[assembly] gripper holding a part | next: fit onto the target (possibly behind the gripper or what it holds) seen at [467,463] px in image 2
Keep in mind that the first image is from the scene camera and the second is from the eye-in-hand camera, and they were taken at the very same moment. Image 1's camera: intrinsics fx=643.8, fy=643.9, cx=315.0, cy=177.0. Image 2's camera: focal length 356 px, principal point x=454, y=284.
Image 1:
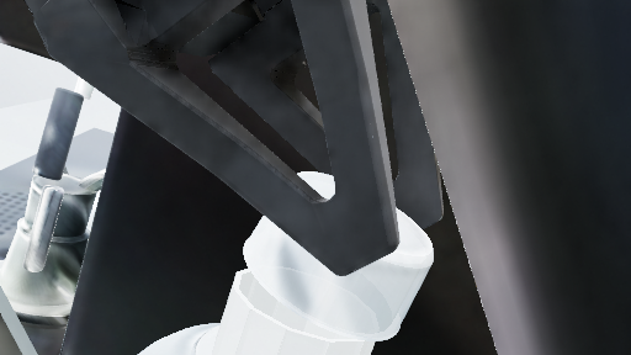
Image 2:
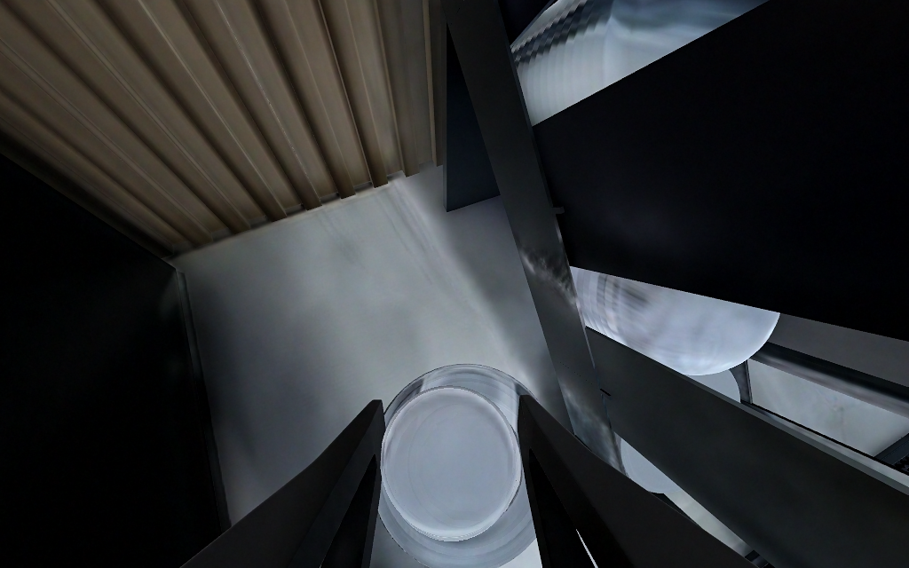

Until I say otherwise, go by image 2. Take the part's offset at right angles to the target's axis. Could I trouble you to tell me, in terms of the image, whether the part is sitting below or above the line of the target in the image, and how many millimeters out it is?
Above, 1 mm

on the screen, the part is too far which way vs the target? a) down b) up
b

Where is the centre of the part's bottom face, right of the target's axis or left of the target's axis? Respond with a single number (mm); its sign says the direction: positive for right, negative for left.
-6

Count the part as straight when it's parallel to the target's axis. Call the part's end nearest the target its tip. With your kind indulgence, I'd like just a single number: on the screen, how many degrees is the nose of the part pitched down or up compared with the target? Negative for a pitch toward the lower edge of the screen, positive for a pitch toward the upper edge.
-10°
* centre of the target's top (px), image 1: x=307, y=300
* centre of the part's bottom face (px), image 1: x=323, y=282
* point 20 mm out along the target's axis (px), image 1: x=333, y=223
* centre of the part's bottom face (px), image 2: x=451, y=461
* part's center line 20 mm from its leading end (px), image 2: x=452, y=451
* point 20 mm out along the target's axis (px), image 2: x=471, y=466
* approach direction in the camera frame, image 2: [-0.02, 0.41, 0.91]
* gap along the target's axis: 4 mm
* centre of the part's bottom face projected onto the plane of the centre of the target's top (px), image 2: x=451, y=461
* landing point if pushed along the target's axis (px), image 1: x=318, y=296

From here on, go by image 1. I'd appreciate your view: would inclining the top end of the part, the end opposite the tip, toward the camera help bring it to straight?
No

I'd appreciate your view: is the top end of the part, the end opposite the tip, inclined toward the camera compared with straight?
Yes

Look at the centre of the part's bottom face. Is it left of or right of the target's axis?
right

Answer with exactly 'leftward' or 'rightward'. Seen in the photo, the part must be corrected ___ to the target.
leftward

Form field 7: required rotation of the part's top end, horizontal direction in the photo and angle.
Left, 9°

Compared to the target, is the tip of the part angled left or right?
Left.
